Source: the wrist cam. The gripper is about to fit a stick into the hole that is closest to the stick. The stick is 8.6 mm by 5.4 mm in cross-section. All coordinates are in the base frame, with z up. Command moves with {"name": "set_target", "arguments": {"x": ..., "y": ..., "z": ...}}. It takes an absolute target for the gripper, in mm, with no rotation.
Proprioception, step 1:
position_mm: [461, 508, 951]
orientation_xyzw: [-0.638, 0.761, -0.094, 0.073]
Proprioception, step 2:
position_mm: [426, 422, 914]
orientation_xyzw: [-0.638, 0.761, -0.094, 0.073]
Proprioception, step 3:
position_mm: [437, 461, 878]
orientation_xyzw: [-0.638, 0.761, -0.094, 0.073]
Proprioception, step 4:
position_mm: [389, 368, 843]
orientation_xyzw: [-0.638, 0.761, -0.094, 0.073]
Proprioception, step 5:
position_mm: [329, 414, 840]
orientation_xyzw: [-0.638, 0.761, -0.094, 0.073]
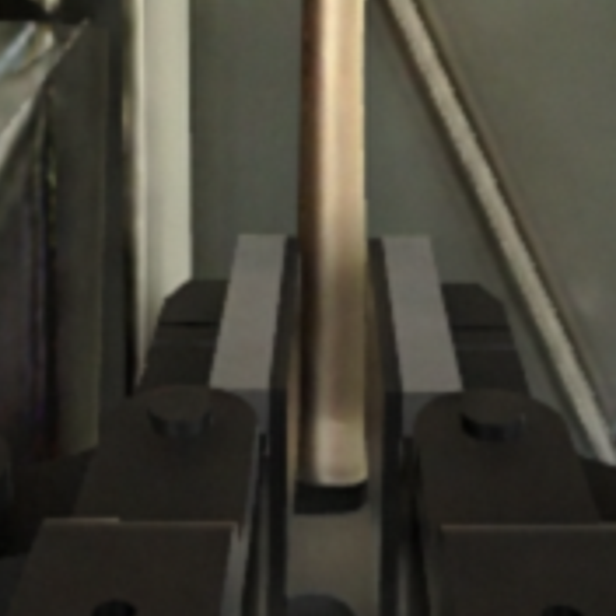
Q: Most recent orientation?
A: [-0.638, 0.761, -0.094, 0.073]

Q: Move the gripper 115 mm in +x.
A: {"name": "set_target", "arguments": {"x": 444, "y": 414, "z": 840}}
